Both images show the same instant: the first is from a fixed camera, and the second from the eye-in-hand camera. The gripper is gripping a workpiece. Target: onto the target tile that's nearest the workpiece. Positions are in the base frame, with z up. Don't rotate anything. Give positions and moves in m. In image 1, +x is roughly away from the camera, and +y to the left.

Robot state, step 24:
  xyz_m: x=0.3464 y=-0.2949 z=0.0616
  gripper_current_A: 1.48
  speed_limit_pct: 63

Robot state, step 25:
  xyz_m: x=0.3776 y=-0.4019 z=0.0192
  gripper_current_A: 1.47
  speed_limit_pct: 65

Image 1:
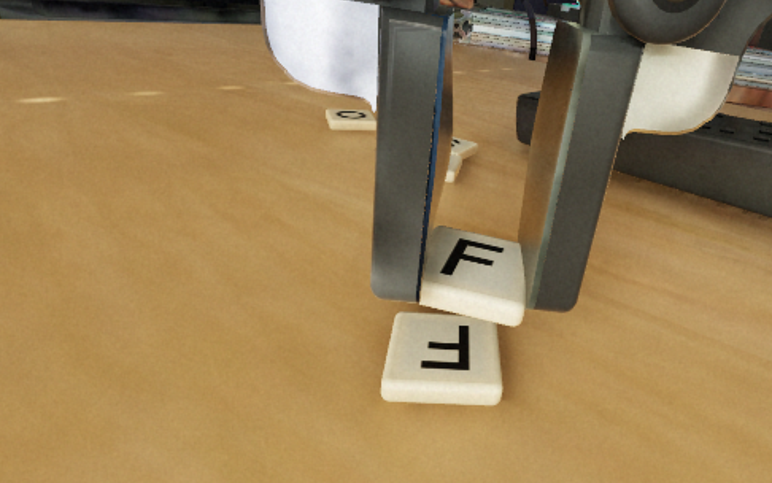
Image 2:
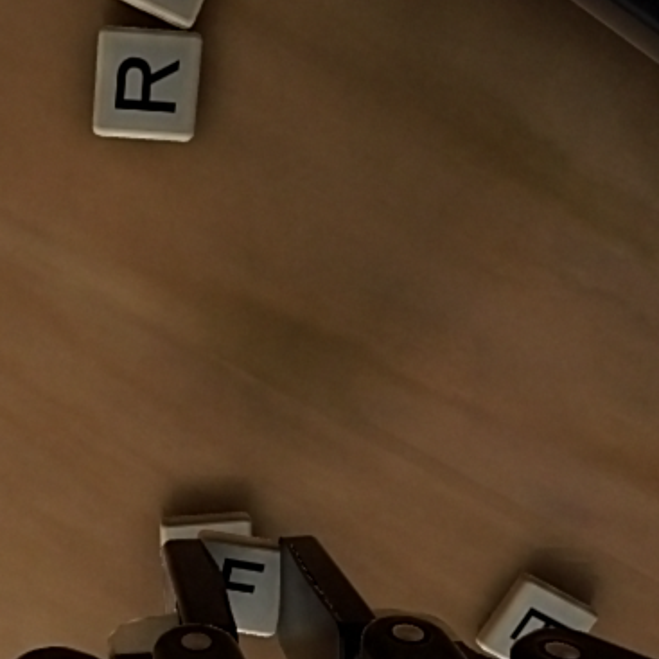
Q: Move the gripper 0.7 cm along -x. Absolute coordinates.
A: x=0.3706 y=-0.4019 z=0.0192
